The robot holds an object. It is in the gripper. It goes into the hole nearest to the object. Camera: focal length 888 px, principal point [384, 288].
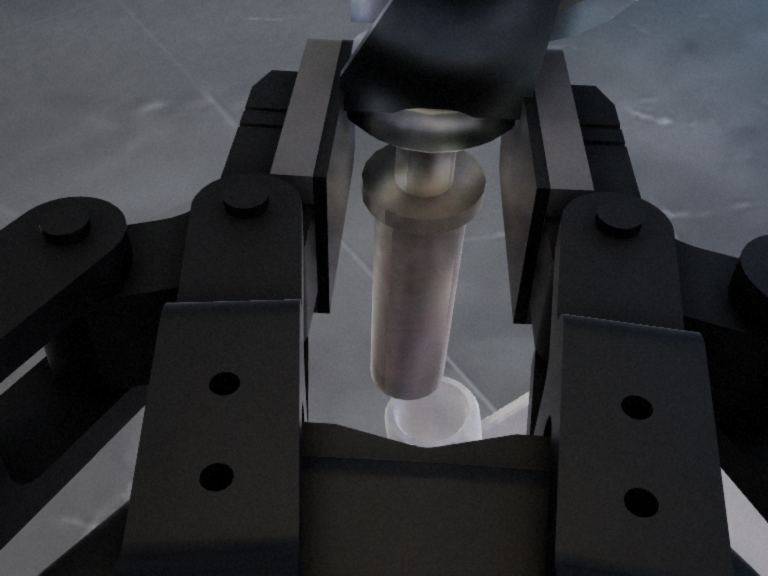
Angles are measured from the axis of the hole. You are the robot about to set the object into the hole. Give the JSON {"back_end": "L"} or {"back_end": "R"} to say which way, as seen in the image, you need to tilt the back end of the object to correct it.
{"back_end": "L"}
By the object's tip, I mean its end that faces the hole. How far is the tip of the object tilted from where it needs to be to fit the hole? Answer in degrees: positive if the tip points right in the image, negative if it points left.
-8.8°
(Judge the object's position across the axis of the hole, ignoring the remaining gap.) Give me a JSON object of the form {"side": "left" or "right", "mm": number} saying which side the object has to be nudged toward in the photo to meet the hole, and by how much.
{"side": "right", "mm": 4.1}
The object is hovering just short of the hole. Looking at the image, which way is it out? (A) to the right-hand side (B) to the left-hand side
B
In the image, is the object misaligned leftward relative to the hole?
Yes
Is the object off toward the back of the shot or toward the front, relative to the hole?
Toward the front
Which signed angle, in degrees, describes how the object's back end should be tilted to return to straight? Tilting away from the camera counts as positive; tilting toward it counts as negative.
+5.4°
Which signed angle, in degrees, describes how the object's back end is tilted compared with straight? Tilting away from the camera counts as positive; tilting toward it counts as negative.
-5.4°
